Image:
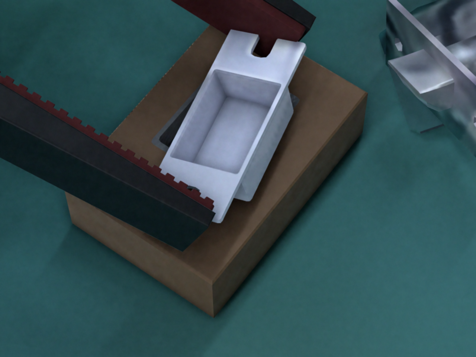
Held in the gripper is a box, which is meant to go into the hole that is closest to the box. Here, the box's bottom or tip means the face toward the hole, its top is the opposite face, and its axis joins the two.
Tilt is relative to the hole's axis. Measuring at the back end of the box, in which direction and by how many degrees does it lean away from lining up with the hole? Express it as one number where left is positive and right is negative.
+13.7°
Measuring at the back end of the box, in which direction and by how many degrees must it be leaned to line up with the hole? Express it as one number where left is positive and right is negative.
-13.7°
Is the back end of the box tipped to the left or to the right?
left
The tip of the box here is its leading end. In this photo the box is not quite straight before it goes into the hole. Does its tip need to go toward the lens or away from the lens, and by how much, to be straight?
Away from the lens, 3.4°
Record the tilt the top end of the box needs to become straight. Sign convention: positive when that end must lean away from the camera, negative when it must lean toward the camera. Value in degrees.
-3.4°
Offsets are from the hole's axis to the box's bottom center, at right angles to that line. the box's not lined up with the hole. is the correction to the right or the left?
to the left
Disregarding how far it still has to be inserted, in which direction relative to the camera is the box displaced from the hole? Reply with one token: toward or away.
toward
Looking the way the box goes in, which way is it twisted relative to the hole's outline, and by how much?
Counterclockwise, 12.0°
